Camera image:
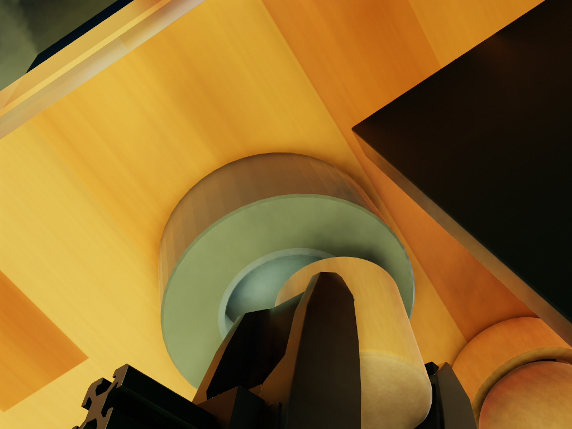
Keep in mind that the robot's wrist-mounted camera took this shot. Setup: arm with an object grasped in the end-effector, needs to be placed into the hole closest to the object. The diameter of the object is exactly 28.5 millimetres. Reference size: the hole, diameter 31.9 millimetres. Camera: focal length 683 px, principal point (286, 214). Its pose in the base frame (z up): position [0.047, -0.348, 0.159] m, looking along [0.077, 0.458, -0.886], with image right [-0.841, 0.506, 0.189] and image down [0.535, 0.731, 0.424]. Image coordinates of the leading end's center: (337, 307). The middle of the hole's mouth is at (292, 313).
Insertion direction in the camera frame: [-0.19, -0.42, 0.89]
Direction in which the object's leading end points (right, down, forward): [-0.08, -0.53, 0.84]
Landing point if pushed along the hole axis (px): (329, 290)
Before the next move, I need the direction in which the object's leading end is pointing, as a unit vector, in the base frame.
[-0.15, -0.04, -0.99]
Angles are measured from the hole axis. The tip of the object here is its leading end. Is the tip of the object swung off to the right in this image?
Yes.
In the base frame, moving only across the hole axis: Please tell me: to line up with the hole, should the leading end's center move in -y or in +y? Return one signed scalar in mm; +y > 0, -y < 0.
0
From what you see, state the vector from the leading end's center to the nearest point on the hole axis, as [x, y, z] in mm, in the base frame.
[10.3, 0.0, 0.0]
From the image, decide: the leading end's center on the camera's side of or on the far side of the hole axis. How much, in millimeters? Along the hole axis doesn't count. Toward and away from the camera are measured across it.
Camera's side, 2 mm
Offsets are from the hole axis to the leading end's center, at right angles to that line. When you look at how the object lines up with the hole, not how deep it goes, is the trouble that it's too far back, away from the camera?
No
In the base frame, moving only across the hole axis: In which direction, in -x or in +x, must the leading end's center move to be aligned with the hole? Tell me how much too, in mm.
+x, 10 mm
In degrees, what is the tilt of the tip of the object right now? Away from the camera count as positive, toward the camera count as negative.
-4.0°
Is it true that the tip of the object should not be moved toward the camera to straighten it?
Yes
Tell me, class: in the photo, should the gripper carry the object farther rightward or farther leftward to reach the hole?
It should carry it farther leftward.
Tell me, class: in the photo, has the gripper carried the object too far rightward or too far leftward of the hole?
It has carried it too far rightward.
